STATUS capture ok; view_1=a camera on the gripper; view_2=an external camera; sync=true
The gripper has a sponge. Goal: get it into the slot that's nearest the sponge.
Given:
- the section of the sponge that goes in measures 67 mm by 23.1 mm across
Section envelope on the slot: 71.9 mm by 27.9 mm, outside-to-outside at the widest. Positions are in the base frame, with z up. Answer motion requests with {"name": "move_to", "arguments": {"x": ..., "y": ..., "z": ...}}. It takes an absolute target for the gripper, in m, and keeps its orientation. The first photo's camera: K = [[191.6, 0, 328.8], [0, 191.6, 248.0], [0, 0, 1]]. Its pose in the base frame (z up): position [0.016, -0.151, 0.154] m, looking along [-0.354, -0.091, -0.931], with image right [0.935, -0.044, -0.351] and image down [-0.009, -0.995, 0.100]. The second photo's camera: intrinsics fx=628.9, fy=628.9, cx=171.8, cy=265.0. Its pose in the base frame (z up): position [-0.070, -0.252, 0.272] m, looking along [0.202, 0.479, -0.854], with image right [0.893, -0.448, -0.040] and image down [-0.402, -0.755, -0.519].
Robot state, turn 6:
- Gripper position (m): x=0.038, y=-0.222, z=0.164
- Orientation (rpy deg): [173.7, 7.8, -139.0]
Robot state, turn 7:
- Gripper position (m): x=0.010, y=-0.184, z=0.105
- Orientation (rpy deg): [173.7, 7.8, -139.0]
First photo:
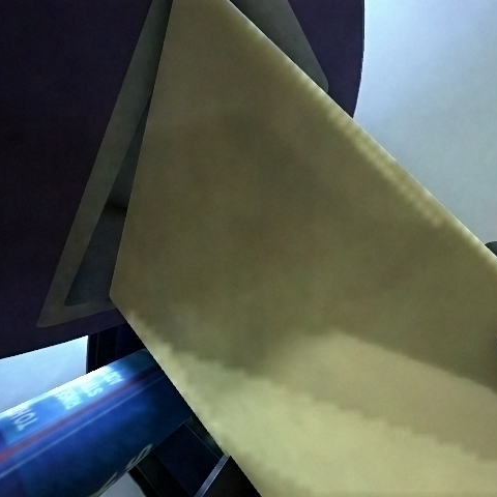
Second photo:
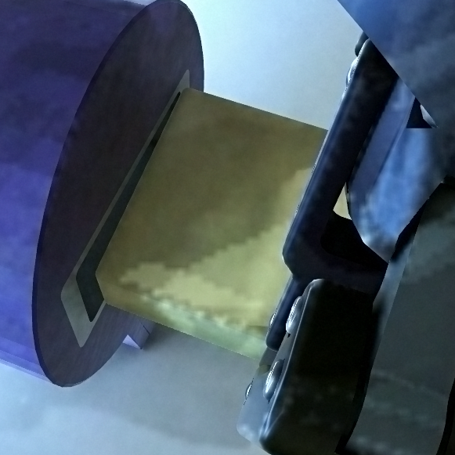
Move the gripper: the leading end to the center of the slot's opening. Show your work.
Now at x=0.010, y=-0.184, z=0.105
Move by x=-0.003, y=-0.002, z=-0.001
x: 0.010 - 0.003 = 0.007
y: -0.184 - 0.002 = -0.186
z: 0.105 - 0.001 = 0.104
So: {"name": "move_to", "arguments": {"x": 0.007, "y": -0.186, "z": 0.104}}
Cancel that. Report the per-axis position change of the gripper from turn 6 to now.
x=-0.028, y=0.038, z=-0.059
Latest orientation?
[173.7, 7.8, -139.0]
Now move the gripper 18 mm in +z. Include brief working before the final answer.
Now at x=0.010, y=-0.184, z=0.105
Move by x=0.000, y=0.000, z=0.018
x: 0.010 + 0.000 = 0.010
y: -0.184 + 0.000 = -0.184
z: 0.105 + 0.018 = 0.123
So: {"name": "move_to", "arguments": {"x": 0.010, "y": -0.184, "z": 0.123}}
